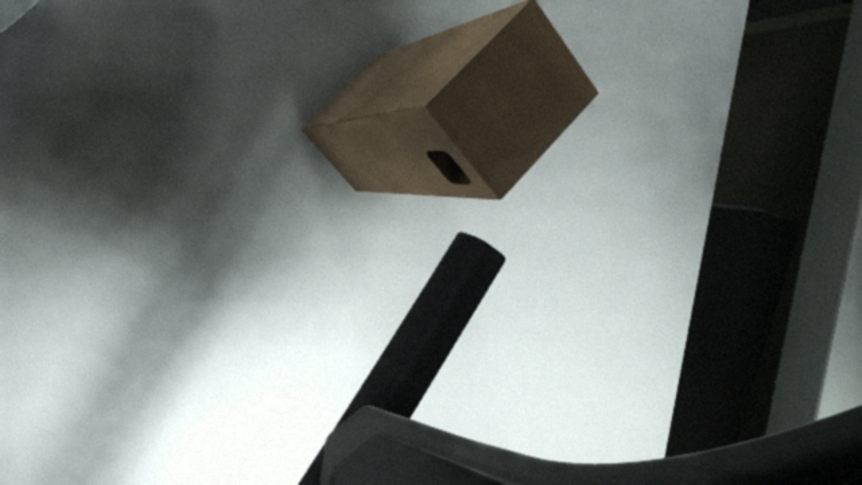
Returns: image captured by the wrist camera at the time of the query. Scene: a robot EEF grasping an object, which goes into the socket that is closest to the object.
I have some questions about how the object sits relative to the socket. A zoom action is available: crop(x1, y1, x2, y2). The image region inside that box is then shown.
crop(320, 120, 670, 470)
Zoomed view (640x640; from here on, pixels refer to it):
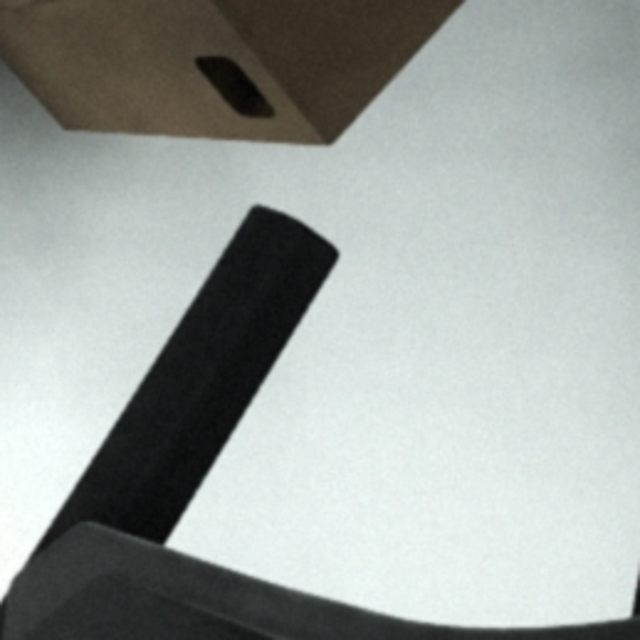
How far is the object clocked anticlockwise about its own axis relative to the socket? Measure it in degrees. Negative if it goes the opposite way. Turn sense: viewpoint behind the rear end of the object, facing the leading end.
-5
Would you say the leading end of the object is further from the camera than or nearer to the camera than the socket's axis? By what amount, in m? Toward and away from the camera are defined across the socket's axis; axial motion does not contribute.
Nearer, 0.0109 m
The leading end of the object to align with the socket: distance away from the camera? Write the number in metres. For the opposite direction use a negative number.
0.0109
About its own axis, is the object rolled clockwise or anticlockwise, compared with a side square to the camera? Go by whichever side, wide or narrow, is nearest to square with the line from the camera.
Clockwise
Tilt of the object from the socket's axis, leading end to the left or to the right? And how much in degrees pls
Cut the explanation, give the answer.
Left, 11°
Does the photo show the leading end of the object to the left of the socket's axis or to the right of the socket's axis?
Right
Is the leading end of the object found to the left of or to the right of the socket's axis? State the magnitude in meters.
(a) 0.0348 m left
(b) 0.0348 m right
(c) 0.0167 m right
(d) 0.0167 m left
c
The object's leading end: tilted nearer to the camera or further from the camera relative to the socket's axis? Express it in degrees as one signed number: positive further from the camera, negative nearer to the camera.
-10
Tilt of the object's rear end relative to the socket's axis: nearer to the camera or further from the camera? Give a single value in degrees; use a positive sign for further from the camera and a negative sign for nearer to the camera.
10
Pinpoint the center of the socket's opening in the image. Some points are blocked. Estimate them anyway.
(234, 87)
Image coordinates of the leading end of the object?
(299, 226)
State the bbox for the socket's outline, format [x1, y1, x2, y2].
[189, 54, 281, 118]
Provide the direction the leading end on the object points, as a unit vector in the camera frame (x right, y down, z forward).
[0.53, -0.84, 0.09]
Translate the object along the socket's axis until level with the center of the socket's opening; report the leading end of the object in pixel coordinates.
(359, 159)
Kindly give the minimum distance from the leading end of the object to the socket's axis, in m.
0.0200 m
